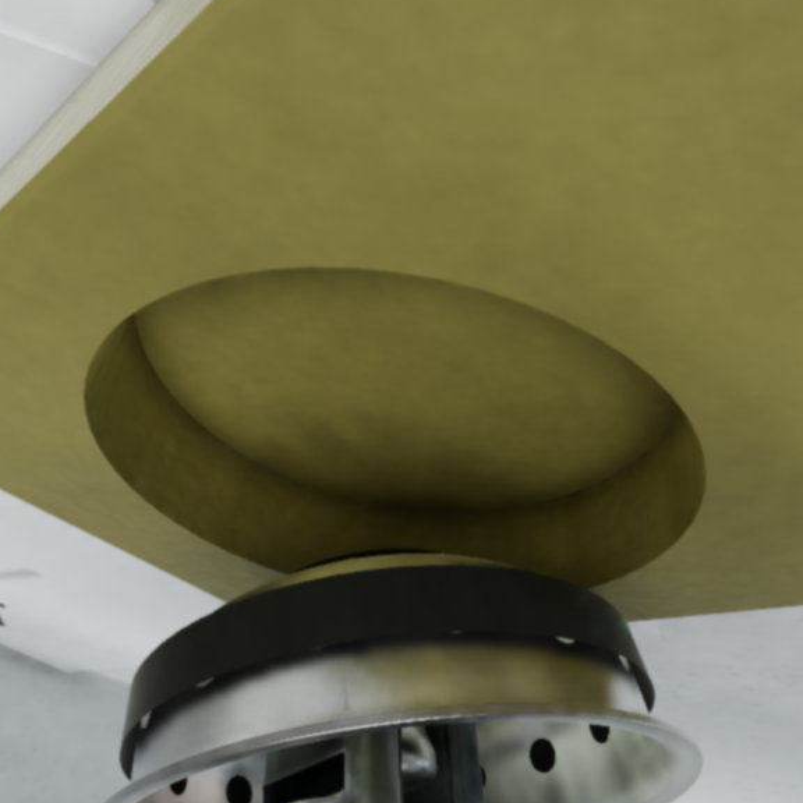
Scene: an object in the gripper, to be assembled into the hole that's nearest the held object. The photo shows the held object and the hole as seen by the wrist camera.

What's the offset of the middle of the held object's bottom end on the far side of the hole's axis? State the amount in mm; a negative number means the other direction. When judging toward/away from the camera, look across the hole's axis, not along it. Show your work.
Leading end at (376, 617), hole at (381, 489)
Gap along the axis ≈ 7.6 mm
Pushed straight in, it lands at (383, 574)
Its miss has a component of 82.9 px to the far side
Scale that way ≈ 2.77 px/mm
Offset = 82.9 / 2.77 = 29.9 mm
Answer: 29.9
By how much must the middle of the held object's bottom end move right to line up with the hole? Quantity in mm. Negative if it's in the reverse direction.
-2.5
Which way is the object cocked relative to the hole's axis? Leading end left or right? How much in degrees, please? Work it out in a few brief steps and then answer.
Leading end at (376, 617)
10 mm back along its center line: (383, 675)
If it were straight, that would be at (366, 677)
The difference has a component of 16.2 px right
At about 6.34 px/mm, that's 16.2 / 6.34 = 2.6 mm
Its back end leans asin(2.6 / 10) = 15° that way, so its leading end points left
Answer: 15° left
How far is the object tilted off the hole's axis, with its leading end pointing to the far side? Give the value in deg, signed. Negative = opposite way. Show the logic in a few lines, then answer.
If it were straight, the object would be seen about 71° from end-on
It's seen about 63° from end-on
Its back end leans 71 - 63 = 8° to the near side, so its leading end points to the far side
Answer: 8
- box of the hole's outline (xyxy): [84, 267, 705, 603]
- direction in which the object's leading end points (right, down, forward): [-0.10, -0.75, 0.65]
